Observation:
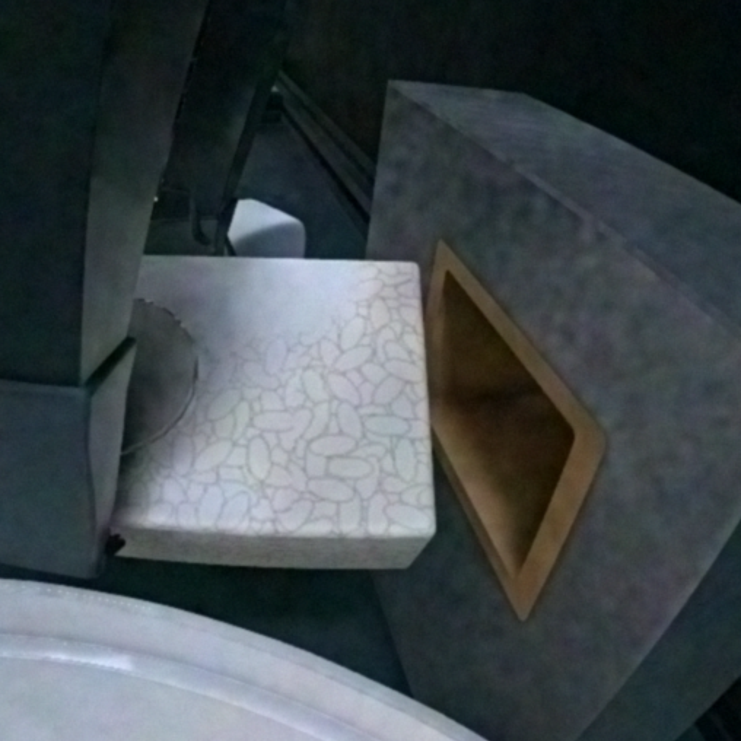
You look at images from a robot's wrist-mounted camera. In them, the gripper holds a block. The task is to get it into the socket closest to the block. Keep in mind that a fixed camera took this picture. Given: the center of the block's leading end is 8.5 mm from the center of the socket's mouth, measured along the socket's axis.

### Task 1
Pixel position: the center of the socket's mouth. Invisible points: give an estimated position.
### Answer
x=480, y=415

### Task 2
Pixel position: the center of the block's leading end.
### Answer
x=416, y=420

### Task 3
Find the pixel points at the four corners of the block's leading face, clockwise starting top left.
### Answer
x=419, y=258, x=438, y=536, x=410, y=569, x=400, y=342

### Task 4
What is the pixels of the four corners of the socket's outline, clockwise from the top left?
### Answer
x=446, y=267, x=577, y=433, x=514, y=584, x=420, y=403

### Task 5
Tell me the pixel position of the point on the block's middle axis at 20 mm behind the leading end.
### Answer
x=250, y=417

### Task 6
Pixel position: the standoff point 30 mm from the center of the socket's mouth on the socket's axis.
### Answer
x=237, y=433

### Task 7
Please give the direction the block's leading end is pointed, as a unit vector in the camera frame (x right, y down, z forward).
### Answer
[1.00, 0.03, 0.06]

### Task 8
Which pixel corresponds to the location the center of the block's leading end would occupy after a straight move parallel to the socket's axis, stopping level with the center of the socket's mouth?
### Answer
x=479, y=414

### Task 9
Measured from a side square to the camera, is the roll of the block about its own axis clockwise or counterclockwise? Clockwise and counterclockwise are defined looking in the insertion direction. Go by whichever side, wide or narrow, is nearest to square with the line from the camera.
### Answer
counterclockwise

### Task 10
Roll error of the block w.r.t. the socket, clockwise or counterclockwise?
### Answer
clockwise

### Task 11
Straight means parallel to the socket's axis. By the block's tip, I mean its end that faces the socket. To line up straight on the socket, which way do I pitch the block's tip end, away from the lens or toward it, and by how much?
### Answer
Away from the lens, 11°

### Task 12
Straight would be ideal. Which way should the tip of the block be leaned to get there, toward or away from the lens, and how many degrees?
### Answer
Away from the lens, 11°

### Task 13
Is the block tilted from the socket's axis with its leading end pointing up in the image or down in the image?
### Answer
down

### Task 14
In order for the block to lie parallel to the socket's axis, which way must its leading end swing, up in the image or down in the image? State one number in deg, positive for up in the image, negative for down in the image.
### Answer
+5
